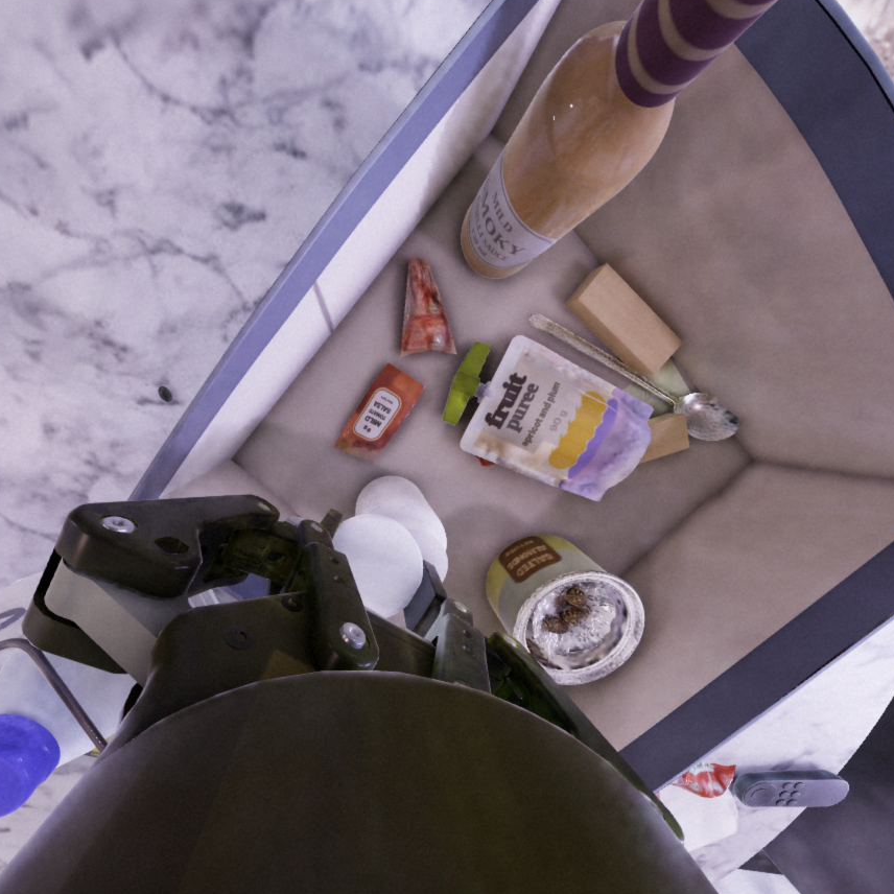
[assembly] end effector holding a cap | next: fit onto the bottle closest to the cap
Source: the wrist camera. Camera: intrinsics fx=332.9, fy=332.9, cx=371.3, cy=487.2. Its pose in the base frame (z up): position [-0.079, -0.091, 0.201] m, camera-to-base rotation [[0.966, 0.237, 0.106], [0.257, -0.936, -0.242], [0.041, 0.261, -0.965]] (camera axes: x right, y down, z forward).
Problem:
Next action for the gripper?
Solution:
Tilt the cap's rear end 11° away from the camera, pivoting on its leading end. Shift the cap 0.0175 m right and 0.0098 m away from the camera. Then guide it straight on.
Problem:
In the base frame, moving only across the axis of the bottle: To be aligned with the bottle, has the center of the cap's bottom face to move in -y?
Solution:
Yes
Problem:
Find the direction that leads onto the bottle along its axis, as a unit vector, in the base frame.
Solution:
[0.00, 0.00, -1.00]
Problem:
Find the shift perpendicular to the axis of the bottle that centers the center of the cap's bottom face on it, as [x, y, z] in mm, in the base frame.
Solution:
[20.0, -1.3, 0.0]
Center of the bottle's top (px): (407, 567)
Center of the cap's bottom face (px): (370, 562)
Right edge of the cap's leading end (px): (418, 553)
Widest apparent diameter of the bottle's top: 81 px
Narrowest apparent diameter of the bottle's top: 72 px
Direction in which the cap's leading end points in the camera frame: [-0.03, -0.08, 1.00]
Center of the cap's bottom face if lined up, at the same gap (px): (409, 573)
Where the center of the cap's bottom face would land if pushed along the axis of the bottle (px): (369, 556)
